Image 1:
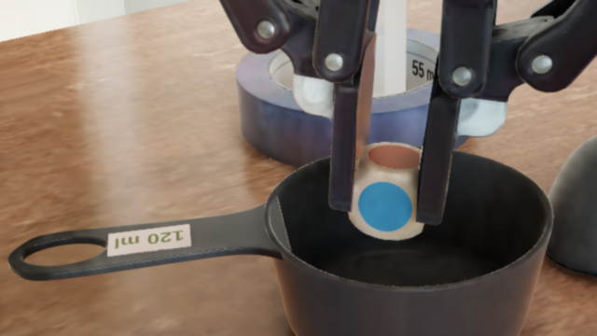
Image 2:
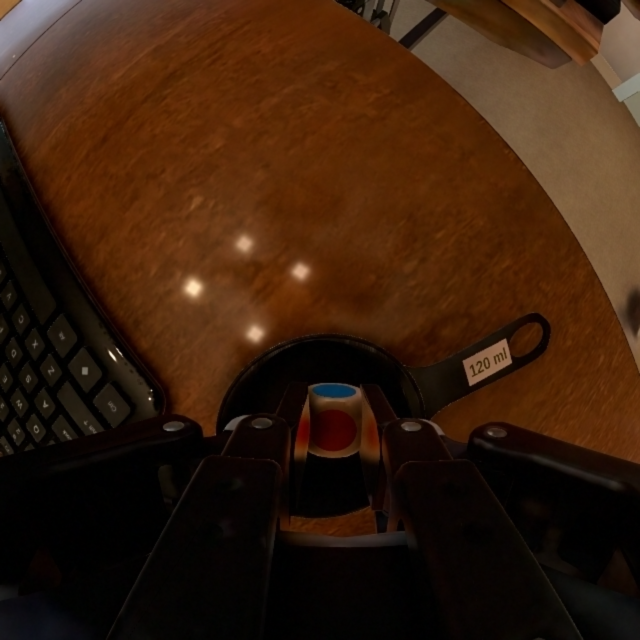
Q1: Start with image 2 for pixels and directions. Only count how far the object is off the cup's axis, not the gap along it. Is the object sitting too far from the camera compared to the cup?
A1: No
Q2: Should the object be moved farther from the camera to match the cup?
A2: Yes
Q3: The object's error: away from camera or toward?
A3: Toward the camera.
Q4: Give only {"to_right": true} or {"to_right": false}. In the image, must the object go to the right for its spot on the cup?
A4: {"to_right": false}
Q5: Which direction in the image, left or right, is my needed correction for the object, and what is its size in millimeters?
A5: Left, 6.7 mm
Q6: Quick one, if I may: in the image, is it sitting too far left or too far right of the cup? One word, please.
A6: right
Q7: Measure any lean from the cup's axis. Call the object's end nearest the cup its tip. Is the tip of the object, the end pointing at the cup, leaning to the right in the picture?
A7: Yes
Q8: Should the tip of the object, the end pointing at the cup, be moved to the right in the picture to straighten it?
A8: No
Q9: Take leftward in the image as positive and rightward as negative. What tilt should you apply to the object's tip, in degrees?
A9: 5.8°
